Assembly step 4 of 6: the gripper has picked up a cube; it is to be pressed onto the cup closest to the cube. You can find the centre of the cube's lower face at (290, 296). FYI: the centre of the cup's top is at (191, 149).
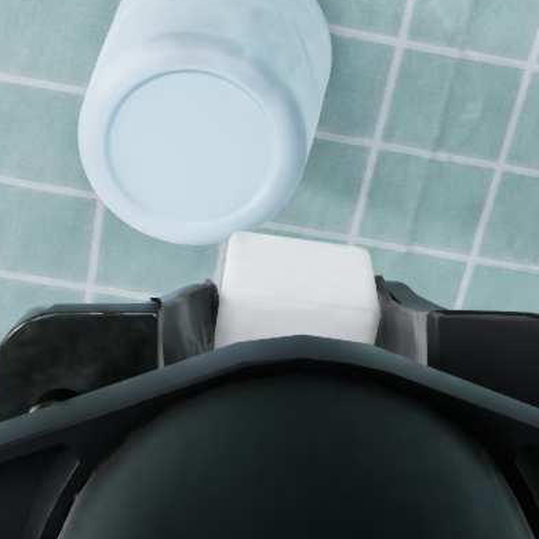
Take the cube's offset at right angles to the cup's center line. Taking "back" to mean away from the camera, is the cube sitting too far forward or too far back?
too far back
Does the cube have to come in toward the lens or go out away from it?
in
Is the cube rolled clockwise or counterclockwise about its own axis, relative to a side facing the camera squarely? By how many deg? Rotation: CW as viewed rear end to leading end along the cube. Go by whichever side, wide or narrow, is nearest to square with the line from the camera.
9 degrees clockwise
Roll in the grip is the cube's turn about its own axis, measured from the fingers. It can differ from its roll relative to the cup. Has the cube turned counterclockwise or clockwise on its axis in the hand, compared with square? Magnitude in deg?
8 degrees clockwise
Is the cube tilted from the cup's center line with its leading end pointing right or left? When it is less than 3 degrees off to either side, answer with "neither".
neither
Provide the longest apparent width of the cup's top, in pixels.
221
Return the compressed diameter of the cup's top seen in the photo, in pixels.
200
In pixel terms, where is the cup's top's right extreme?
(300, 163)
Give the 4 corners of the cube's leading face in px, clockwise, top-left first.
(232, 226), (370, 245), (344, 361), (214, 345)
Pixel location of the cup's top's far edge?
(181, 245)
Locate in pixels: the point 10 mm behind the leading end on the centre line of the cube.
(290, 321)
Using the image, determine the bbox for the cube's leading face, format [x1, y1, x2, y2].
[214, 226, 370, 361]
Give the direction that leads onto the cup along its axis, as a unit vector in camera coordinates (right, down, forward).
[-0.03, -0.32, 0.95]
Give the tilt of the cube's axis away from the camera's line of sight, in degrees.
34
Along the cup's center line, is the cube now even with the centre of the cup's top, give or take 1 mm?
No
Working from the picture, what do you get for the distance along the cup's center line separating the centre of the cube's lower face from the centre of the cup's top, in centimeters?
1.48
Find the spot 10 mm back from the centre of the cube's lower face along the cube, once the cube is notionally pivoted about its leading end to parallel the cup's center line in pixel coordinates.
(290, 321)
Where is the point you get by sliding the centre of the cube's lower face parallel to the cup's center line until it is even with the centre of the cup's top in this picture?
(290, 263)
